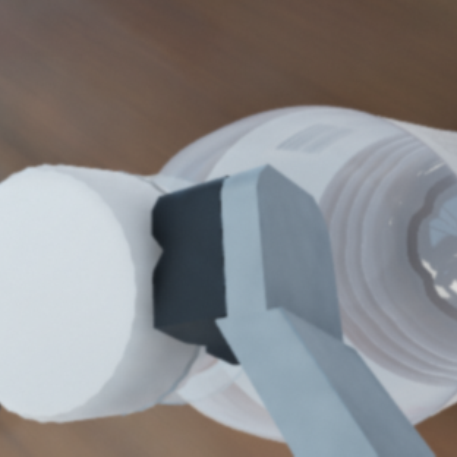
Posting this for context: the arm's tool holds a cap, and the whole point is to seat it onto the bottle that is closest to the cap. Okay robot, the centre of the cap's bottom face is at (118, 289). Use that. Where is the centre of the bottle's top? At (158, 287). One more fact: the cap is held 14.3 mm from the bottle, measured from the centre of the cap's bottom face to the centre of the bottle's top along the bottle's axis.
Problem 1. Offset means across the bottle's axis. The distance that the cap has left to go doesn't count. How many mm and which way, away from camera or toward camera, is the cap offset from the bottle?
2.5 mm toward the camera.
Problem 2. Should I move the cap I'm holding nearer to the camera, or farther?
I should move it farther.
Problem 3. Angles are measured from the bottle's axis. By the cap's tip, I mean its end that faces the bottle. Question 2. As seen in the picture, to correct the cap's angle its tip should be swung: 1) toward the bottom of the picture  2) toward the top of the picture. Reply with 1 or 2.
2
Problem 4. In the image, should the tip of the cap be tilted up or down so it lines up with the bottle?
up
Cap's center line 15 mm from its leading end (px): (50, 289)
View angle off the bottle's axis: 32 deg
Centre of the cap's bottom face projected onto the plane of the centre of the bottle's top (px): (172, 283)
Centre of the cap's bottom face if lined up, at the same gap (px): (103, 293)
